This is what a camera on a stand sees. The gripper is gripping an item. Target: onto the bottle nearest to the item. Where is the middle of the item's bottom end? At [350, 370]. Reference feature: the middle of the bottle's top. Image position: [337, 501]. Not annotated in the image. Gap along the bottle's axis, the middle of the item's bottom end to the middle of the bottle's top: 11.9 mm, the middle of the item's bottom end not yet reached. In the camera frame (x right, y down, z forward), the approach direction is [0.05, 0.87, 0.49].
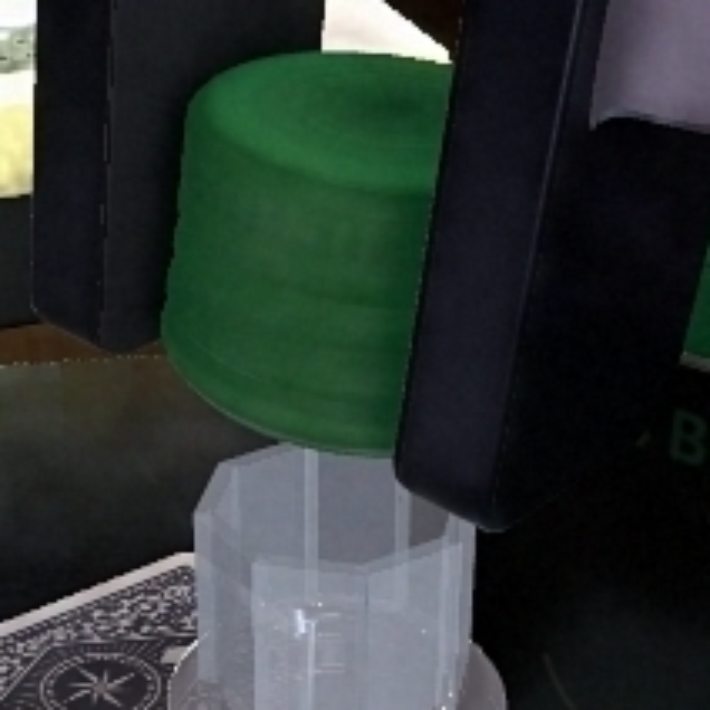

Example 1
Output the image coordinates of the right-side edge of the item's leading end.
[541, 391]

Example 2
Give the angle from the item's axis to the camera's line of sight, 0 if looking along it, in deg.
62°

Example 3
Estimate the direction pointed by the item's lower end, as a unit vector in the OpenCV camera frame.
[-0.06, 0.84, 0.53]

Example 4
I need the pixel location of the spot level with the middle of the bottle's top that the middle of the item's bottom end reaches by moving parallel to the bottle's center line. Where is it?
[349, 525]

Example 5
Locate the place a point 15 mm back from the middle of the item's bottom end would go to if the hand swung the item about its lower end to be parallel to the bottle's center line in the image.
[353, 154]

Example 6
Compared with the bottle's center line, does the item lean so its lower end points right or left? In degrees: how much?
Left, 7°

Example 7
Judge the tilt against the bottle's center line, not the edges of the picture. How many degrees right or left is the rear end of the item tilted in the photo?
7° right.

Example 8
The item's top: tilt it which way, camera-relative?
Away from the camera.

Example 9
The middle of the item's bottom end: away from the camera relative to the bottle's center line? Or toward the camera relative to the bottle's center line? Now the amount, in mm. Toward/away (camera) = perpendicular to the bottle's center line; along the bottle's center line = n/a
Toward, 3.3 mm

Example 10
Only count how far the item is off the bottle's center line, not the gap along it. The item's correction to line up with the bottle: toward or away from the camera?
Away
